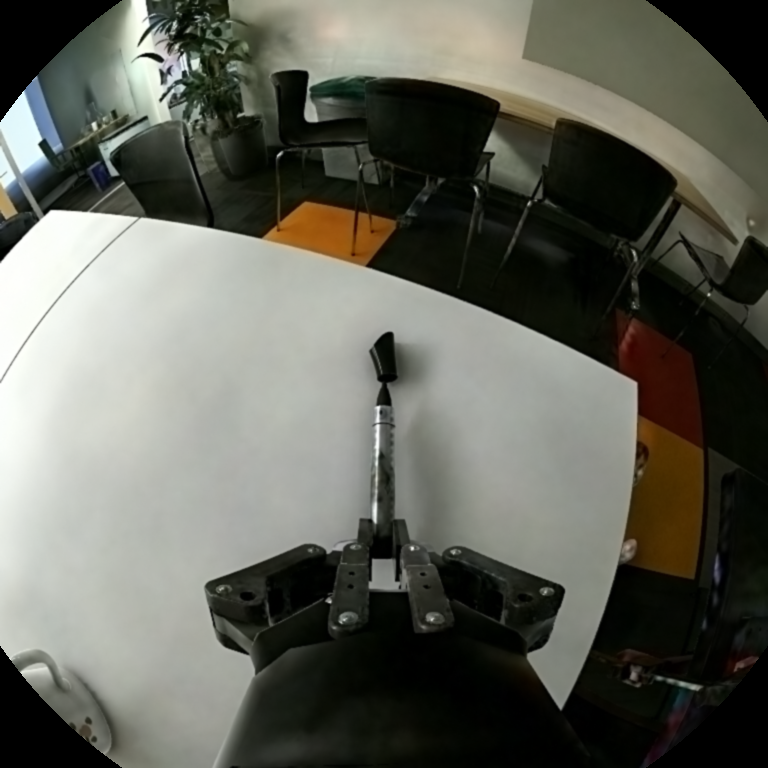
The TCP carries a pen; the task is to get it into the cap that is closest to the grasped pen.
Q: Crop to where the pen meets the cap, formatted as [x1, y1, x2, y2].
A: [330, 340, 430, 440]
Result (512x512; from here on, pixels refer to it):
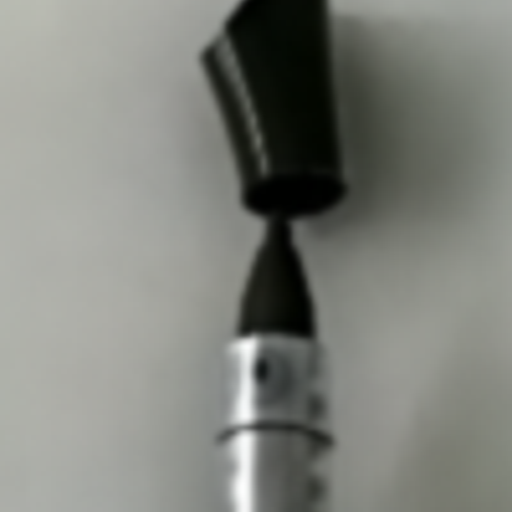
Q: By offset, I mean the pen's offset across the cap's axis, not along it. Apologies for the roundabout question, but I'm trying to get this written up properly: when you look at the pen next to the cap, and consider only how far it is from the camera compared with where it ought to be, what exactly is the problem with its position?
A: It's too close to the camera
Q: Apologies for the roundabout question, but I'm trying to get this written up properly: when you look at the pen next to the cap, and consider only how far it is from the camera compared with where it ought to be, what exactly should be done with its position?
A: Move it farther from the camera
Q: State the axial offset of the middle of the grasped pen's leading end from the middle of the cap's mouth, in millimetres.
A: 6.2 mm
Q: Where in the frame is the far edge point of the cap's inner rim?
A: (297, 216)
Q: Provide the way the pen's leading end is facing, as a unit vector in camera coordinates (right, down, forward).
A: [0.01, -0.85, 0.53]
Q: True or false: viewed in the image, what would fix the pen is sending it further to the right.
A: True
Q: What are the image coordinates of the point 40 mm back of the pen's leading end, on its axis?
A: (274, 474)
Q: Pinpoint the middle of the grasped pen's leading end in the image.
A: (277, 211)
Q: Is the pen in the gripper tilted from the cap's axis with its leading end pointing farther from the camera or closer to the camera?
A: farther
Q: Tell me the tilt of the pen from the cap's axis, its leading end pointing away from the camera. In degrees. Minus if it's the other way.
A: 5
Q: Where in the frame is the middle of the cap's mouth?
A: (294, 194)
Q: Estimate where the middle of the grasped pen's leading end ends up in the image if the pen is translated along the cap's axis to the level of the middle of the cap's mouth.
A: (273, 172)
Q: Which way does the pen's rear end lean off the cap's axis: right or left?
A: left
